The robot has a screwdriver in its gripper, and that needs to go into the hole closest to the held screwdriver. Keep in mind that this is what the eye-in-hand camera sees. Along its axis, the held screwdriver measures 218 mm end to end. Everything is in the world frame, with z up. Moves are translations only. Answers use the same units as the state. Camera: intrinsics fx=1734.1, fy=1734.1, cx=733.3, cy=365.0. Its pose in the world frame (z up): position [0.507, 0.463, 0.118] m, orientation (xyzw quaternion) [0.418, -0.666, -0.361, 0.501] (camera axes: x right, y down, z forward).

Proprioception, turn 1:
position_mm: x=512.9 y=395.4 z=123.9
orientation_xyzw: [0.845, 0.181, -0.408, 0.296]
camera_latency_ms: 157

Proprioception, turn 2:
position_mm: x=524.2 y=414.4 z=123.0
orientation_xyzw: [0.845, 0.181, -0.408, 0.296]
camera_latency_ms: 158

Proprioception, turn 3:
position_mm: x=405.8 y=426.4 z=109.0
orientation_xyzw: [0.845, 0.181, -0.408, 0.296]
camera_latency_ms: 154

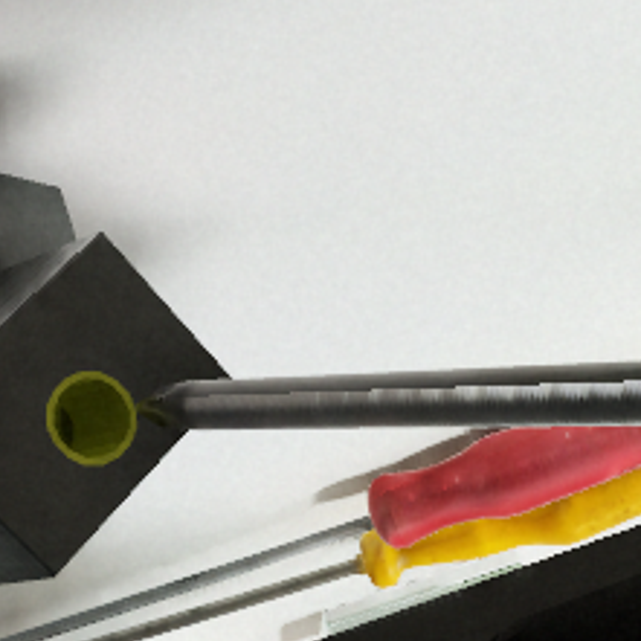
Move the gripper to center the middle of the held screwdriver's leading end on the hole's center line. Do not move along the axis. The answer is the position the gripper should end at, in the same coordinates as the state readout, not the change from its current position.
x=405.8 y=426.4 z=109.0
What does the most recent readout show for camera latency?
154 ms
